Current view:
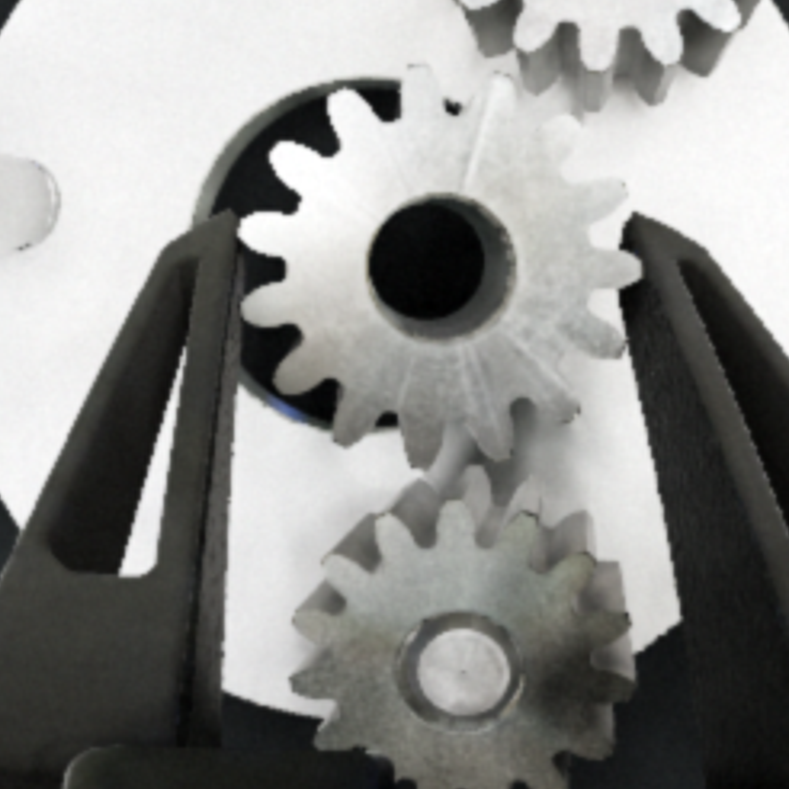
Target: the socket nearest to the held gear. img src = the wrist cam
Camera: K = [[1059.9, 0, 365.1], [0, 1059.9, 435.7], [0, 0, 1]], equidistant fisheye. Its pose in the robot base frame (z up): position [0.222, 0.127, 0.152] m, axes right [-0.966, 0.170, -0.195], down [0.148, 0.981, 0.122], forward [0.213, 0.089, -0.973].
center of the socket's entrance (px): (356, 254)
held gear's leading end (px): (425, 261)
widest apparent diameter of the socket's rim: 357 px
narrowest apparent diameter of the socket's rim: 349 px
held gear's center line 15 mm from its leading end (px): (433, 264)
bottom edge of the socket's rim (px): (356, 435)
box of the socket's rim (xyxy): [188, 77, 538, 432]
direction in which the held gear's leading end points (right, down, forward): [0.00, -0.19, 0.98]
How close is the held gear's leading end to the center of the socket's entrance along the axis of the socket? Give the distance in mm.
Unclear from nearly end-on: probably 0 to 13 mm. A side view would help.
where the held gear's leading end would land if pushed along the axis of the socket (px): (437, 265)
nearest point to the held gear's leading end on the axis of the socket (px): (338, 250)
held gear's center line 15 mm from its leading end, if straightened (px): (407, 256)
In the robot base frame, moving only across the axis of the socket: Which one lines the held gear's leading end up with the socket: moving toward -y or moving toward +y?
-y
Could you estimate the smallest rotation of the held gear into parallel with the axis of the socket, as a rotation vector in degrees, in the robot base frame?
[6, 11, 0]
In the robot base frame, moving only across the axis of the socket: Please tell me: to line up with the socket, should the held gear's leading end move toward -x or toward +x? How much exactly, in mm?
10.8 mm +x
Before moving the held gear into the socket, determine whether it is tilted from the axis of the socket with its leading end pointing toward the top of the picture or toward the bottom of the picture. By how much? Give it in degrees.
3.6° up
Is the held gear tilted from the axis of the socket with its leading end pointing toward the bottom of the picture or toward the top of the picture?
up
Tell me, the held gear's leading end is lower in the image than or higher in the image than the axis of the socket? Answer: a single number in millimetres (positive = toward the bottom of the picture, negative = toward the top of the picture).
1.5
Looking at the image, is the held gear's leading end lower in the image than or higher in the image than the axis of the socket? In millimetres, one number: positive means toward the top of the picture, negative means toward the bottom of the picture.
-1.5
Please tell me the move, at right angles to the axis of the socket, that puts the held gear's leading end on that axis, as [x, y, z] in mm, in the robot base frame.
[10.8, -3.5, 0.0]
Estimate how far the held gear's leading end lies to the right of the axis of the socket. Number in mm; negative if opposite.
11.3
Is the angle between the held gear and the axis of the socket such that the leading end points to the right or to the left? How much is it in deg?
11.4° left
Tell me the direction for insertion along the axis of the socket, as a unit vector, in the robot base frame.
[0.00, 0.00, -1.00]
